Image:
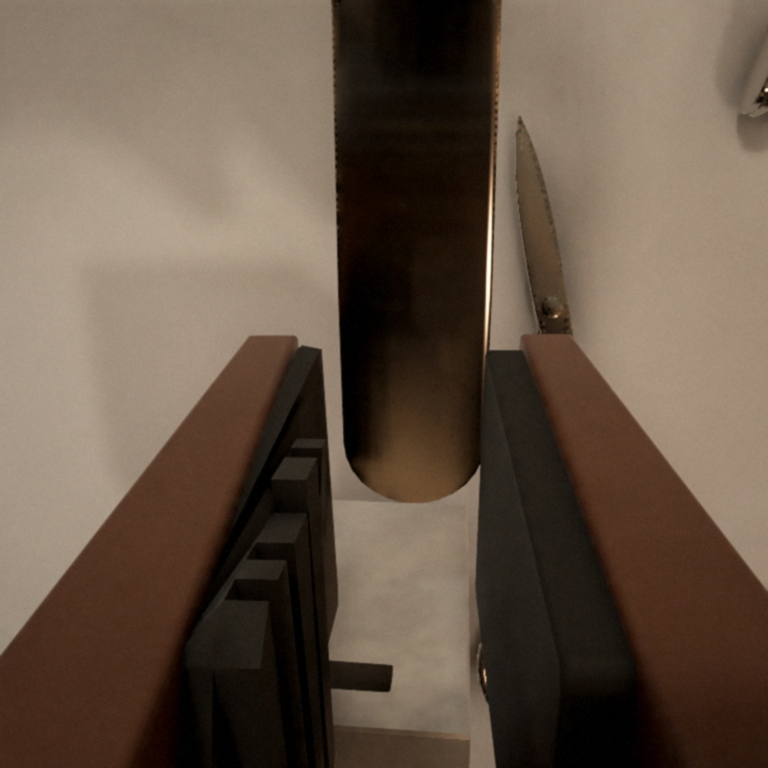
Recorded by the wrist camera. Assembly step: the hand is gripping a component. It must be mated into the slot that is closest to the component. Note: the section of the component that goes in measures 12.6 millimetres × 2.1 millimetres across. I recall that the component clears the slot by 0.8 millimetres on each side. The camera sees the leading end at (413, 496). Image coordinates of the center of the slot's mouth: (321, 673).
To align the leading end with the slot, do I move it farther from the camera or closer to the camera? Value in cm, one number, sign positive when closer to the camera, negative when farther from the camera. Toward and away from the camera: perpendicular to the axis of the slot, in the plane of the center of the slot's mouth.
0.3
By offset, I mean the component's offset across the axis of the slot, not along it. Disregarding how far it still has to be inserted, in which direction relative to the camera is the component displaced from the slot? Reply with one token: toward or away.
away
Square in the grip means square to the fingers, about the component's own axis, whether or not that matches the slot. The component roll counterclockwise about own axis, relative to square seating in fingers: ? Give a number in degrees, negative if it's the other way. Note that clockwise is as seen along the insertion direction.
-1.4
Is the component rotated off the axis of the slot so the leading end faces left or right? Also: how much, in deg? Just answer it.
Left, 0.1 deg
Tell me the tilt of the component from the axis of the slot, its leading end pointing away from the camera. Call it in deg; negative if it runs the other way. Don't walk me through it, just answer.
0.6
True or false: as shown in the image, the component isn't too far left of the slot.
True
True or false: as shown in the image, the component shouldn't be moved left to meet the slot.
False
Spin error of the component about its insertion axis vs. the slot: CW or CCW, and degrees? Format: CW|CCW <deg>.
CCW 2.1
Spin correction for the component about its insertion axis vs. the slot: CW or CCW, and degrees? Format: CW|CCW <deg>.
CW 2.1
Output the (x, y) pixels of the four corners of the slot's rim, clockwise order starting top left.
(256, 655), (393, 664), (390, 692), (247, 683)
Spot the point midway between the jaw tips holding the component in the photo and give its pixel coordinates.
(408, 476)
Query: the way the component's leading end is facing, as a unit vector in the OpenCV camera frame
[0.01, 0.90, 0.43]
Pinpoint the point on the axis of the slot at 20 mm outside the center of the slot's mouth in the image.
(310, 505)
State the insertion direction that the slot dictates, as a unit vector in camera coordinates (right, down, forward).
[0.02, 0.91, 0.42]
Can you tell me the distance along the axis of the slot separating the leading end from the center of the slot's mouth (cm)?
1.9 cm
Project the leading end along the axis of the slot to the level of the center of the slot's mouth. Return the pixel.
(413, 650)
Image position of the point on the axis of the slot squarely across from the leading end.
(311, 517)
